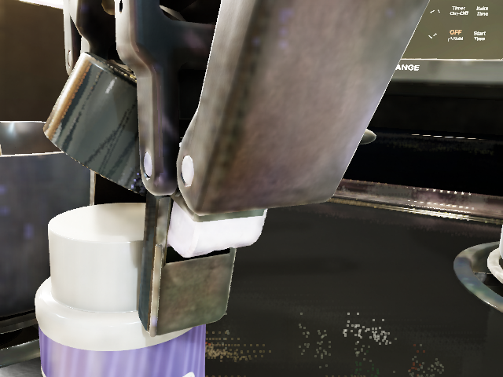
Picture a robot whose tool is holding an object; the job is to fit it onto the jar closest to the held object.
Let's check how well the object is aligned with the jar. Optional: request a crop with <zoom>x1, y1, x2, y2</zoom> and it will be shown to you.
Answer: <zoom>20, 10, 330, 320</zoom>
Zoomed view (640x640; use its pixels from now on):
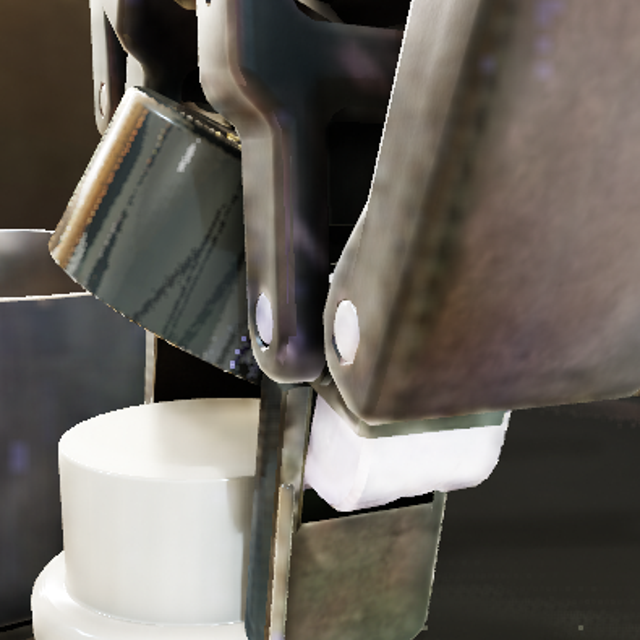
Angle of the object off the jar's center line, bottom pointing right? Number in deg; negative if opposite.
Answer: -28
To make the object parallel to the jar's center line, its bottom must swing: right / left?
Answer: Right
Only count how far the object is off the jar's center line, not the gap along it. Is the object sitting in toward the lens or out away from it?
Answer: in
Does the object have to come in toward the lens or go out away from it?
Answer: out
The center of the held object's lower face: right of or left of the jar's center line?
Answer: Right
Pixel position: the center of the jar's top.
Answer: [214, 432]
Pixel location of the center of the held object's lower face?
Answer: [222, 325]
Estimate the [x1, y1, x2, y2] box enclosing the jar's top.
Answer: [59, 397, 358, 479]
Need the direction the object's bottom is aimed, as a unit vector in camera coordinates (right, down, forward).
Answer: [-0.49, 0.86, 0.11]
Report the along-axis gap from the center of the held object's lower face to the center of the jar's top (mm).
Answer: 16
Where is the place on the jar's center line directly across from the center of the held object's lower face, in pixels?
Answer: [211, 318]
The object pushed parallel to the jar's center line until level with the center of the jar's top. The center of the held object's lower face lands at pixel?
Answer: [225, 442]
